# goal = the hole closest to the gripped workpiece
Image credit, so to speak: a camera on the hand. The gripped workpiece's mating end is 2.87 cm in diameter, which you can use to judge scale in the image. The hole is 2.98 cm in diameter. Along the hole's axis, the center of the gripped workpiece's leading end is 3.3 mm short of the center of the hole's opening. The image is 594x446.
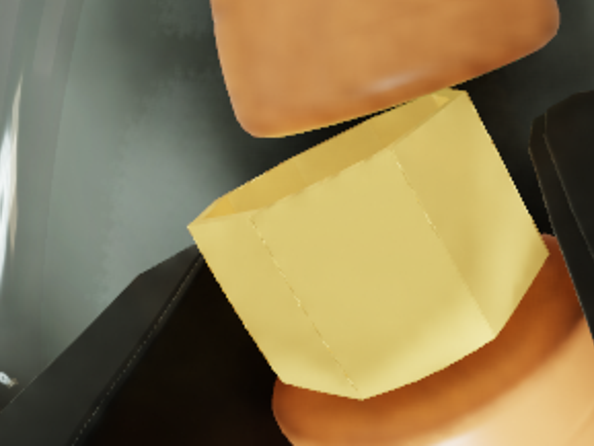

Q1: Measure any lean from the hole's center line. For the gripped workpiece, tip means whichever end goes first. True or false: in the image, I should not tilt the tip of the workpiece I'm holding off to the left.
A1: True
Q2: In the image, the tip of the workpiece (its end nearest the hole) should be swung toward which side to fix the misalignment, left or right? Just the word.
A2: right
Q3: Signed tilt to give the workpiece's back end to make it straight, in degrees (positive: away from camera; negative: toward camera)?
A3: -2°
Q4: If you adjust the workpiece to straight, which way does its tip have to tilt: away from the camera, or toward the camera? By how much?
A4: Away from the camera, 2 degrees
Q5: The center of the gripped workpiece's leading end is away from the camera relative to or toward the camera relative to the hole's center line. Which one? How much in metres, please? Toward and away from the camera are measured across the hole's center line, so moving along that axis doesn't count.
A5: Unclear from this view: somewhere between 0.006 m toward and 0.004 m away. A closer look or another angle would help.
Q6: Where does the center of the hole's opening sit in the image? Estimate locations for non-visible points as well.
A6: [407, 93]
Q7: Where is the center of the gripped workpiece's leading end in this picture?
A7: [326, 154]
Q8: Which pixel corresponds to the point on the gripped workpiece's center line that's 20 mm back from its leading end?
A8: [415, 311]
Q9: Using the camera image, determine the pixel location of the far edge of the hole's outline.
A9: [396, 92]
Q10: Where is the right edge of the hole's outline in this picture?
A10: [533, 46]
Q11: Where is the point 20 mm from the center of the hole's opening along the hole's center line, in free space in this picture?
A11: [461, 258]
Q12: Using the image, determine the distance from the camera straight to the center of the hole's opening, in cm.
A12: 5.7 cm
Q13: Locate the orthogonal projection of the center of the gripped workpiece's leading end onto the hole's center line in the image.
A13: [416, 121]
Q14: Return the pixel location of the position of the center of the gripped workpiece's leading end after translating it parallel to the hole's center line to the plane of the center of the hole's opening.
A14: [316, 123]
